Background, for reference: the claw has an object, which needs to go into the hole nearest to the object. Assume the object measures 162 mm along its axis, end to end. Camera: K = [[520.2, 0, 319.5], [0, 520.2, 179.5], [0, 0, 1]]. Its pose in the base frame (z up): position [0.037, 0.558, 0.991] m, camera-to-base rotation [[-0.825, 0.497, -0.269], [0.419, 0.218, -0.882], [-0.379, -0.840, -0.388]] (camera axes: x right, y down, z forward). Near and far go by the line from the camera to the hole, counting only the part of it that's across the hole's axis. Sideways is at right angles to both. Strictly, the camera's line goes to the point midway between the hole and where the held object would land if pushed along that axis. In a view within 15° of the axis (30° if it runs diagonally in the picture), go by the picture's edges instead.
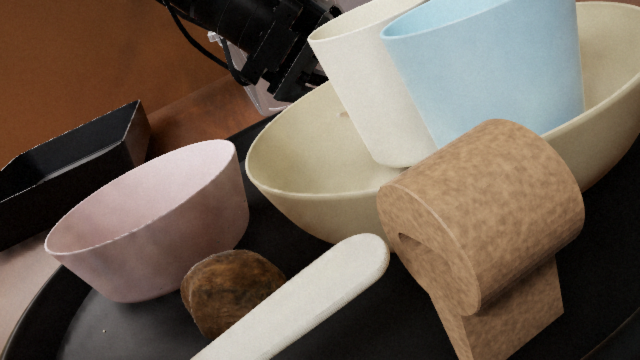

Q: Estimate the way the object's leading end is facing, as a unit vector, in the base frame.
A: [-0.99, -0.01, 0.10]
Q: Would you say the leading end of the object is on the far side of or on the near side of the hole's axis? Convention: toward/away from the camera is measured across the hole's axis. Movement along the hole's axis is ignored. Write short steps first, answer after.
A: Leading end at (381, 238), hole at (422, 250)
Gap along the axis ≈ 6.5 mm
Pushed straight in, it lands at (399, 226)
Its miss has a component of 5.3 px to the far side
Scale that way ≈ 1.26 px/mm
Offset = 5.3 / 1.26 = 4.2 mm
Answer: far side
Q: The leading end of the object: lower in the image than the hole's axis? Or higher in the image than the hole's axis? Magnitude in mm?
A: 9.0 mm higher
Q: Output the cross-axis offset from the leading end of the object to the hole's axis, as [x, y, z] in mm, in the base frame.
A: [0.0, 8.6, -5.0]
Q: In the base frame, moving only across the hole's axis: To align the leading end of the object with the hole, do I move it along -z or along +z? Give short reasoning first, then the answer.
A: Move toward the bottom of the picture ≈ 9.0 mm, along [0.00, 0.57, -0.82]
Move to the far side ≈ -4.2 mm, along [0.00, -0.82, -0.57]
z: 9.0 × -0.82 + -4.2 × -0.57 = -5.0 mm
Answer: -z
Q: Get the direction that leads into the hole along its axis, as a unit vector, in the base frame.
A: [-1.00, 0.00, 0.00]
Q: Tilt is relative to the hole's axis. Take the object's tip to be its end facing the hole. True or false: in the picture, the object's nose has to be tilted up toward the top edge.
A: False
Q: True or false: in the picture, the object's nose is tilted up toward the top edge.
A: True
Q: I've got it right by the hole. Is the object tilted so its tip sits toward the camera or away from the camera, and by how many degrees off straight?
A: Tip toward the camera, 3°
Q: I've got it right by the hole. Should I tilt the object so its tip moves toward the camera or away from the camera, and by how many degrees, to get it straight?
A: Tip away from the camera, 3°
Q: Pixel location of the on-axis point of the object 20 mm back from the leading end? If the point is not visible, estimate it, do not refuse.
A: (326, 283)
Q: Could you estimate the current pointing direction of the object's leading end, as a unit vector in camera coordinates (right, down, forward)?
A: [0.78, -0.58, 0.24]
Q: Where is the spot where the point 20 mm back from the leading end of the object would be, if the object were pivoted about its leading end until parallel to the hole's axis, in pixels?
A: (322, 277)
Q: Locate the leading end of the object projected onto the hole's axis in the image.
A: (404, 263)
